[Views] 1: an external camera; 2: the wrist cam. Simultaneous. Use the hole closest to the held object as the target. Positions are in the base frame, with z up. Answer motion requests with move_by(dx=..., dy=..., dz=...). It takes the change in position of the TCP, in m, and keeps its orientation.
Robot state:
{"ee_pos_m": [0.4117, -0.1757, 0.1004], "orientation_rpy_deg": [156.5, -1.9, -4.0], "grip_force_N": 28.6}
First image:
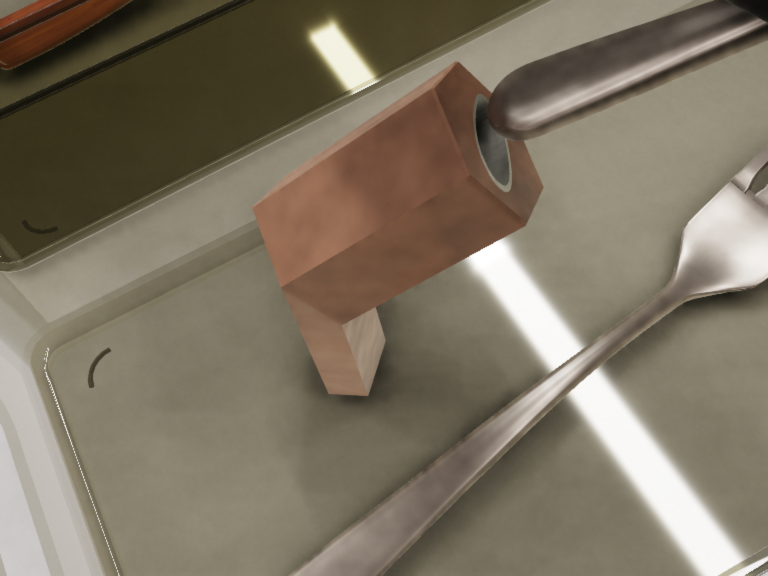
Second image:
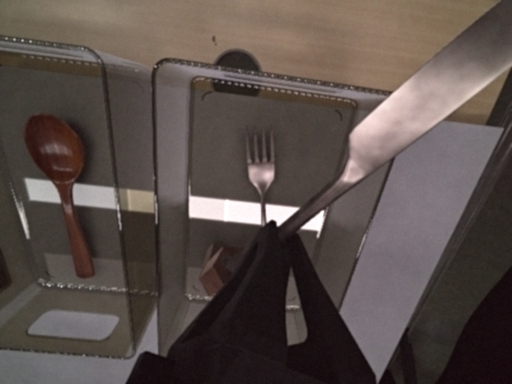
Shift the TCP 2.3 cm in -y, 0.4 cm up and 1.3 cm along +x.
move_by(dx=0.0130, dy=-0.0230, dz=0.0040)
